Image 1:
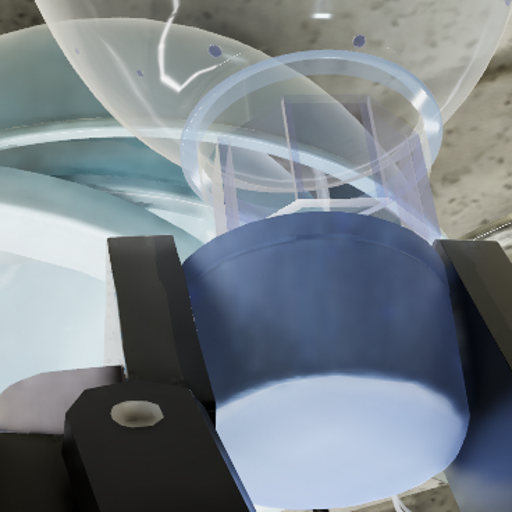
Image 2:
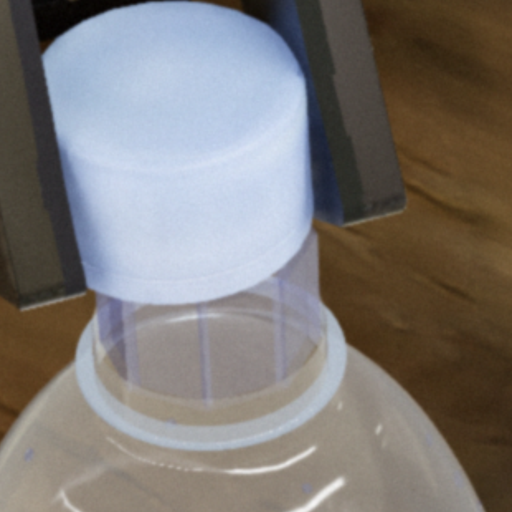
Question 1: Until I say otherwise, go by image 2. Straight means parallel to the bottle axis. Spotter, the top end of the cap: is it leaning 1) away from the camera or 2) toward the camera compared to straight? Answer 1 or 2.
2

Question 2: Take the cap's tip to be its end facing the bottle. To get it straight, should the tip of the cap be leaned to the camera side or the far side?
Lean it 2° to the camera side.

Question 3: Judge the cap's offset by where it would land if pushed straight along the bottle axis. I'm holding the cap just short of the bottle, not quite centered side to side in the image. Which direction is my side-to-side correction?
Rightward.

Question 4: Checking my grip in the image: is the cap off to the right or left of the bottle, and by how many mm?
Left, 3.0 mm

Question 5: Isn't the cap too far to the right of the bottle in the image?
No

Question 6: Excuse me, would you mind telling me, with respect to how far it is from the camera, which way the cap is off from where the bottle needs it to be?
Too near the camera

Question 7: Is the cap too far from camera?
No

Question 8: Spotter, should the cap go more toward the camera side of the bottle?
No
